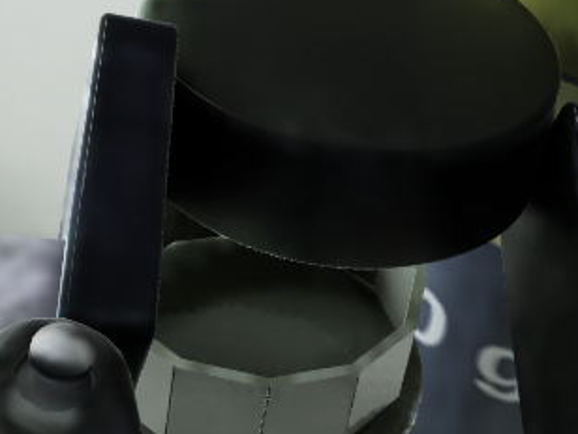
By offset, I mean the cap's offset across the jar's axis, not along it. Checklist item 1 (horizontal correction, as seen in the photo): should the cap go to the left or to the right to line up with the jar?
Left
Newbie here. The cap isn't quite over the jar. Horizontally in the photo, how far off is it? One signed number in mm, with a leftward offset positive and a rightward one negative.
-5.5 mm
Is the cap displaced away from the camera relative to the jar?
Yes
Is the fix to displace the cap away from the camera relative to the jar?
No
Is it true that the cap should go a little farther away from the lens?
No
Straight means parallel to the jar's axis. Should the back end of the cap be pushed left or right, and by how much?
Right, 2°
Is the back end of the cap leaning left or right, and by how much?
Left, 2°
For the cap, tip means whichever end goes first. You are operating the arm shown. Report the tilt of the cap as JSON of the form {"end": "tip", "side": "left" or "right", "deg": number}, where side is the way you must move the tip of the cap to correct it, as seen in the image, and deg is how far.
{"end": "tip", "side": "left", "deg": 2}
